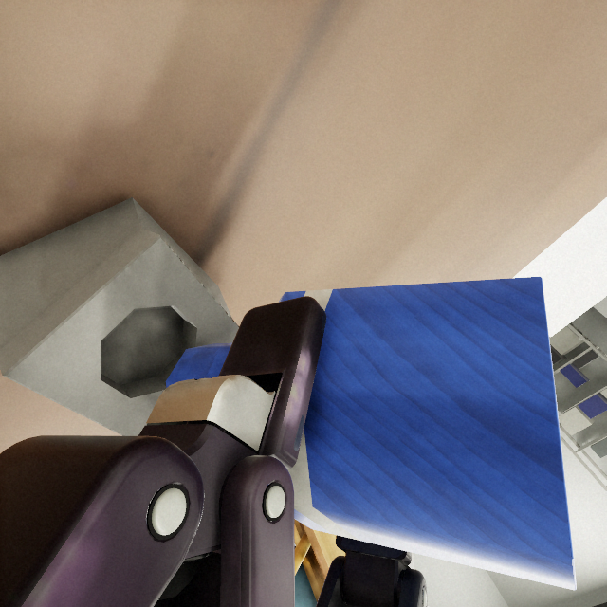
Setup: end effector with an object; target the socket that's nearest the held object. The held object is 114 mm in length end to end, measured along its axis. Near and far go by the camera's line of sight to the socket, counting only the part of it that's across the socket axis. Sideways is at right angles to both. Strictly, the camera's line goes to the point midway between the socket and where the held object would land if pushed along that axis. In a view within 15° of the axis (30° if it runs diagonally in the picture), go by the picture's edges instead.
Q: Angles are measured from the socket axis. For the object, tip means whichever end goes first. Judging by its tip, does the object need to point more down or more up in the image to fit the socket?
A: up
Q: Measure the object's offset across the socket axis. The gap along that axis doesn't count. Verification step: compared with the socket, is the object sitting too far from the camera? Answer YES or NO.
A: YES
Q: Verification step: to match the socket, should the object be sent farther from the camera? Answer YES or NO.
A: NO
